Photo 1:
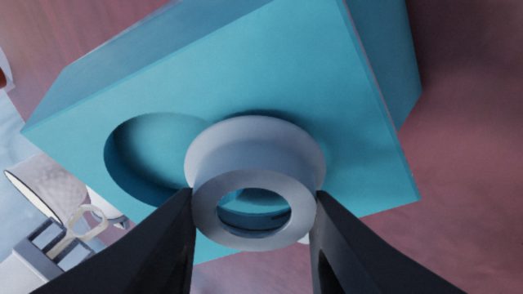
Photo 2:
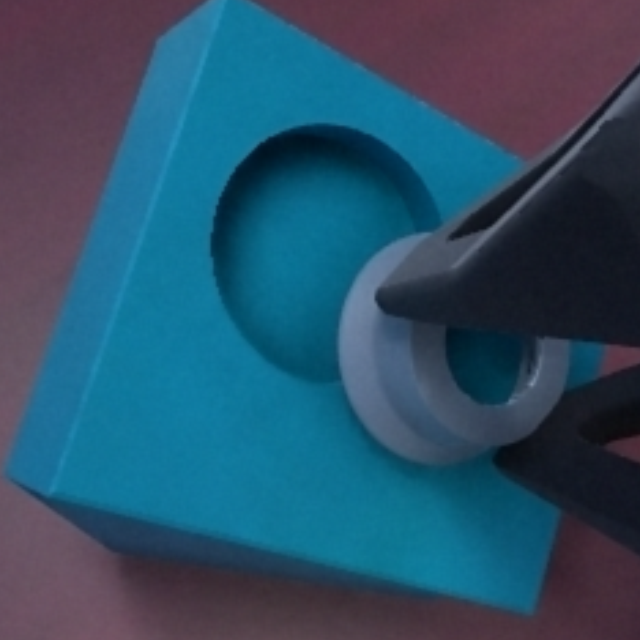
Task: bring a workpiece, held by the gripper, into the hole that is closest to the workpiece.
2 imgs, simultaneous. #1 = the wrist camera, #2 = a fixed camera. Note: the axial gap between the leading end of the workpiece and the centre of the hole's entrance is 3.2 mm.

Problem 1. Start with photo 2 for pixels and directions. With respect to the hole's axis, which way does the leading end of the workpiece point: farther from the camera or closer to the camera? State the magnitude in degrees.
2.4 deg closer
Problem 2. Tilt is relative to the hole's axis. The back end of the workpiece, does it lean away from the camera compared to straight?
Yes
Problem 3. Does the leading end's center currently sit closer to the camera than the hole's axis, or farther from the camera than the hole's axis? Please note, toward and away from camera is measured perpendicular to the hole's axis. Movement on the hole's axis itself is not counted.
farther
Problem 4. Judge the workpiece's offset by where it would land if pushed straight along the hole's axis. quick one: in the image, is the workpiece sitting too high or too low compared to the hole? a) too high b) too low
b
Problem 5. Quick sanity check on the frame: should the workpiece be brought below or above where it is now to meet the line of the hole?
Above
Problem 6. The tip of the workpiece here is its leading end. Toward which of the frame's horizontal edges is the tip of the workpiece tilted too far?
Toward the bottom edge
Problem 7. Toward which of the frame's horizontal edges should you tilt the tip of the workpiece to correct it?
Toward the top edge
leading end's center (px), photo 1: (255, 171)
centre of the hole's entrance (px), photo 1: (177, 168)
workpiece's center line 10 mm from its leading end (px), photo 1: (254, 198)
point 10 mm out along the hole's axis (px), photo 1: (171, 195)
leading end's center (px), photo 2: (439, 349)
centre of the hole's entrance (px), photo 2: (338, 256)
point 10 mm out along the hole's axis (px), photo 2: (369, 250)
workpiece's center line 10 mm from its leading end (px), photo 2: (475, 346)
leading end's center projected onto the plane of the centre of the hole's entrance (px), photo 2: (429, 349)
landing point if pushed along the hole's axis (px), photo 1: (255, 163)
